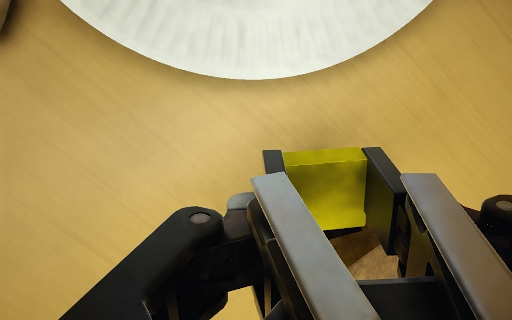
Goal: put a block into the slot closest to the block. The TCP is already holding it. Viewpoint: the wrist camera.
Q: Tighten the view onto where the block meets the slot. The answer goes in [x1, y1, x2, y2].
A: [240, 90, 440, 290]
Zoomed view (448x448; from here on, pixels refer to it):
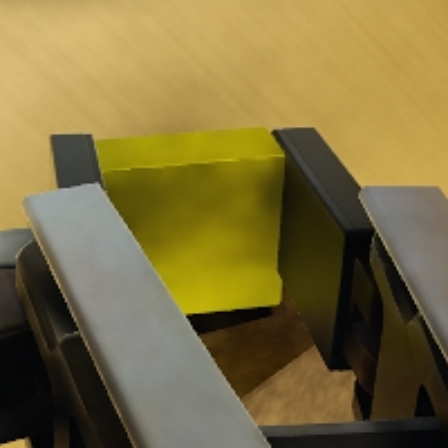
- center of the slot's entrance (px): [185, 315]
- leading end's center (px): [176, 296]
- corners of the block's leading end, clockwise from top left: [75, 286], [256, 269], [282, 306], [89, 326]
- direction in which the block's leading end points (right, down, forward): [0.02, 0.91, 0.40]
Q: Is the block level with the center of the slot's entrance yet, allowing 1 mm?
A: no
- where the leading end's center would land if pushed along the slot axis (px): [186, 341]
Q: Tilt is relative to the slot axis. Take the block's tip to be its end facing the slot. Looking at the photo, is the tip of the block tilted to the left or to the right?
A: To the left.
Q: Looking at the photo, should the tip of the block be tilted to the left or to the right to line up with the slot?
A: To the right.
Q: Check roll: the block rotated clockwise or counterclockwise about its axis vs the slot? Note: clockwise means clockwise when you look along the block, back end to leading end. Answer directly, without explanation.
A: counterclockwise
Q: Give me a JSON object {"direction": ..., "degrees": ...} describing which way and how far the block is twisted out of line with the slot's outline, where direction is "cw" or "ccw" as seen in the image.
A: {"direction": "ccw", "degrees": 3}
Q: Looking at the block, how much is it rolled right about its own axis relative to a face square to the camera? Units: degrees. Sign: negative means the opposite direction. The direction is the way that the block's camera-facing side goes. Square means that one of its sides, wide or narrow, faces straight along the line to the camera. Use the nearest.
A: 17
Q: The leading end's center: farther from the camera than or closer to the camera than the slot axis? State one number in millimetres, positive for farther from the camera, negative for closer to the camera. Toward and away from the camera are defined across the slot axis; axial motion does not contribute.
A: -8.0
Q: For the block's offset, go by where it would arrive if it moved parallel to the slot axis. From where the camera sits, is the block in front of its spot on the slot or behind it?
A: in front
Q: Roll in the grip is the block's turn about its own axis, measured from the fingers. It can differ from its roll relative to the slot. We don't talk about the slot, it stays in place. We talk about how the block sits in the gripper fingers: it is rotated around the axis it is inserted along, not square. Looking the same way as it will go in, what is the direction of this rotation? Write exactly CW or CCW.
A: CCW
